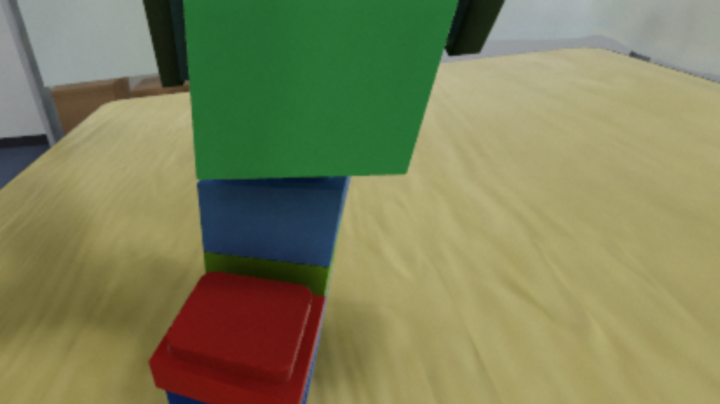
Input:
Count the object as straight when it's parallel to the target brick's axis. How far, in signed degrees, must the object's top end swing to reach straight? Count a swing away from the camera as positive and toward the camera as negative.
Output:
-2°
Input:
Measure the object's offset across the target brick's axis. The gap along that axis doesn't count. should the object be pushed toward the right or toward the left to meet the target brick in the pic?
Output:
toward the left
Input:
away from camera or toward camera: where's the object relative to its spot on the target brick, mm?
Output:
away from camera, 16 mm
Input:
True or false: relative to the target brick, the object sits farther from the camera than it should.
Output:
True
